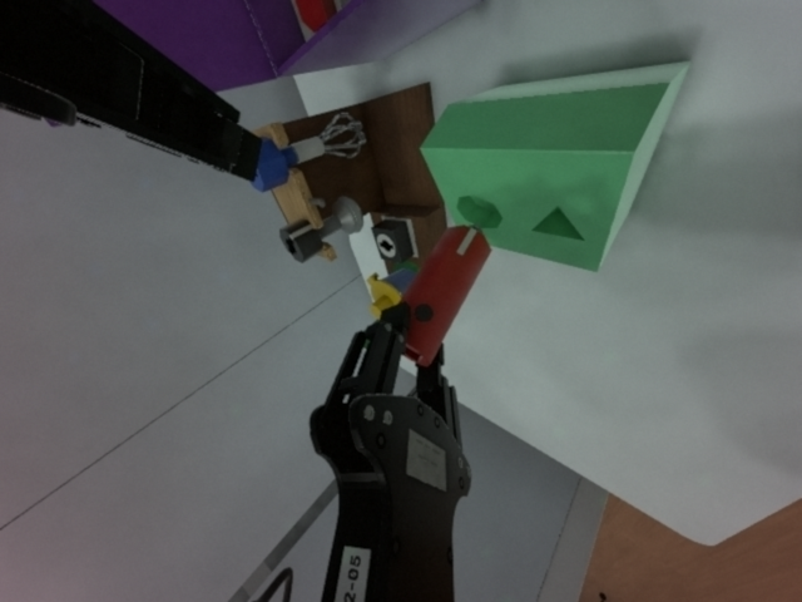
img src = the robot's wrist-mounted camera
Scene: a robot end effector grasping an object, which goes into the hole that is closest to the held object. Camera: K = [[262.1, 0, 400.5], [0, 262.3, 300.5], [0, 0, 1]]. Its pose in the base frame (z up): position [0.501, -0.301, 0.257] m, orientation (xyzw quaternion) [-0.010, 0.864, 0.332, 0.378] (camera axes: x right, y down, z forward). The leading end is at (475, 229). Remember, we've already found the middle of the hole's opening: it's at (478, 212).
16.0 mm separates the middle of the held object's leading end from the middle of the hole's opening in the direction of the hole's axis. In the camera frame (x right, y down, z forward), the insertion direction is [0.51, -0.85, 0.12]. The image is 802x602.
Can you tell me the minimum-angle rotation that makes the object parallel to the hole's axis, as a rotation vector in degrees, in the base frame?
[-11, 7, -3]
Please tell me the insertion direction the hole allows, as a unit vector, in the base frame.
[-0.06, -0.47, -0.88]
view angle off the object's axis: 49°
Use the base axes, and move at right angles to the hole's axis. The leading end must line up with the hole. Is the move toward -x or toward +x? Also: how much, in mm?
+x, 6.8 mm
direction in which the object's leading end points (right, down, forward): [0.51, -0.78, 0.35]
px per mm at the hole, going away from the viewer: 0.7
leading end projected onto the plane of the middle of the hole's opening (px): (485, 212)
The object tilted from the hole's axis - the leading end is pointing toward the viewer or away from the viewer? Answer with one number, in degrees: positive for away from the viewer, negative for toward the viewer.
+14
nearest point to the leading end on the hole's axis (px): (468, 230)
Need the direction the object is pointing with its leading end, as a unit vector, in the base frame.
[0.07, -0.29, -0.96]
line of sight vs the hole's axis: 59°
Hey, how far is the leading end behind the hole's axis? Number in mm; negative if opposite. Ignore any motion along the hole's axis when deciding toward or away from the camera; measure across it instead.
-5.6
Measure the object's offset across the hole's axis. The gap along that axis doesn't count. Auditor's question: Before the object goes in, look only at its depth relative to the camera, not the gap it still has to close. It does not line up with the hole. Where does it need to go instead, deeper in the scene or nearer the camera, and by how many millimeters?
Deeper in the scene, 5.6 mm
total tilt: 14°
